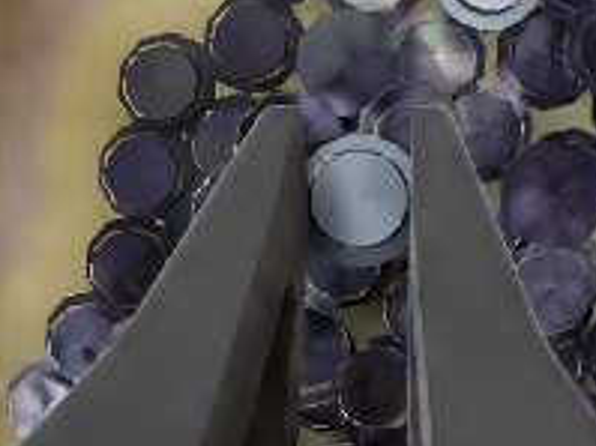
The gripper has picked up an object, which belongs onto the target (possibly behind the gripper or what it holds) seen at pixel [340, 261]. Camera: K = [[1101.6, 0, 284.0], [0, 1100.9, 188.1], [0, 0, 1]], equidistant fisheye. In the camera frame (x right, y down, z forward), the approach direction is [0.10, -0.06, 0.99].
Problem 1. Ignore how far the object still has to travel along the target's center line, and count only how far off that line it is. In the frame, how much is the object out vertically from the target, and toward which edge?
8.8 mm, toward the top edge
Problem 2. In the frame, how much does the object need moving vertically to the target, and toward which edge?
8.8 mm, toward the bottom edge
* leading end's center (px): (360, 201)
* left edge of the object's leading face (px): (294, 201)
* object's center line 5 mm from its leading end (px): (358, 198)
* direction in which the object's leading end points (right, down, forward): [0.10, 0.07, 0.99]
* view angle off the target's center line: 8°
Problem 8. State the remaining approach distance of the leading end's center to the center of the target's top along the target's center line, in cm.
Can't tell exactly when looking along the axis: about 1.10 to 2.50 cm. A look from the side would settle it.
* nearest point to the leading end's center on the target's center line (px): (328, 289)
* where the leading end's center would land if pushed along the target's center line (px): (367, 188)
